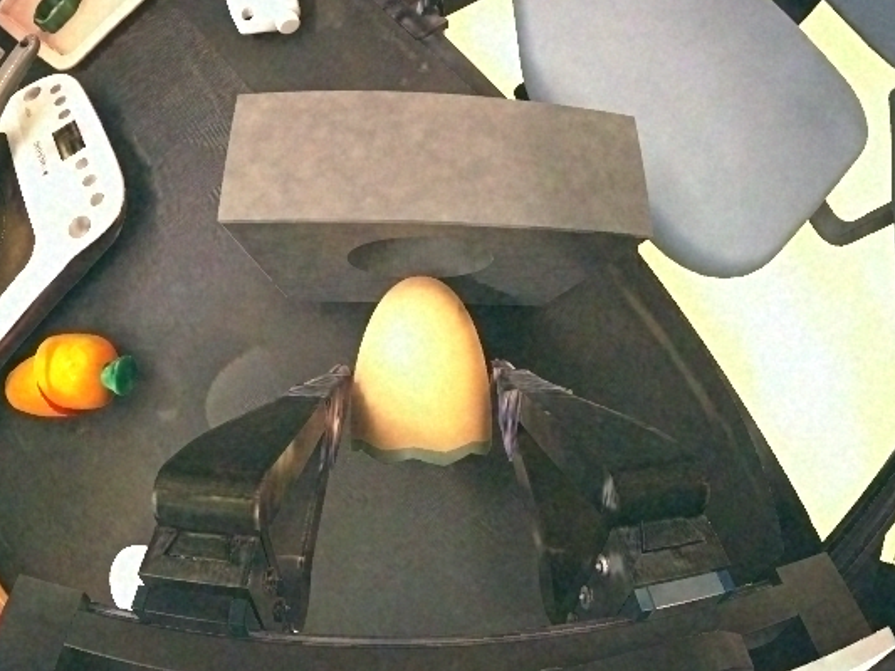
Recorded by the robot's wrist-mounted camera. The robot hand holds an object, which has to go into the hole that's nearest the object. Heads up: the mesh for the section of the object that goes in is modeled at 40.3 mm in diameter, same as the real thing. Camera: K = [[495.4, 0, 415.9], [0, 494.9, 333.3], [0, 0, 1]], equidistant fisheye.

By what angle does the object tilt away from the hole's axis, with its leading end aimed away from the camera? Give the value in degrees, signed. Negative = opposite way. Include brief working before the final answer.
If it were straight, the object would be seen about 76° from end-on
It's seen about 85° from end-on
Its back end leans 85 - 76 = 9° away from the camera, so its leading end points toward the camera
Final answer: -9

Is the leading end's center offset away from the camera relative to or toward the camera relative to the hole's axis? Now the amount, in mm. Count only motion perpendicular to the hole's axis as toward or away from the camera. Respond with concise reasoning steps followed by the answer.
Leading end at [420, 276], hole at [419, 260]
Gap along the axis ≈ 3.5 mm
Pushed straight in, it lands at [420, 265]
Its miss has a component of 4.7 px away from the camera
Scale that way ≈ 0.93 px/mm
Offset = 4.7 / 0.93 = 5.1 mm
Final answer: away, 5.1 mm

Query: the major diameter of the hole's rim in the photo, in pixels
146 px

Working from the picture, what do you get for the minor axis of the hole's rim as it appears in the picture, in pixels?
41 px

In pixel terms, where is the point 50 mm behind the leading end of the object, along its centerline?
[421, 441]

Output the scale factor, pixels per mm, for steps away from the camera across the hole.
1.0

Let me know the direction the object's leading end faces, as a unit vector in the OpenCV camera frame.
[0.00, -1.00, -0.03]

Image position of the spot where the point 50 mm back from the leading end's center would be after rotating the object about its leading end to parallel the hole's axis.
[419, 446]
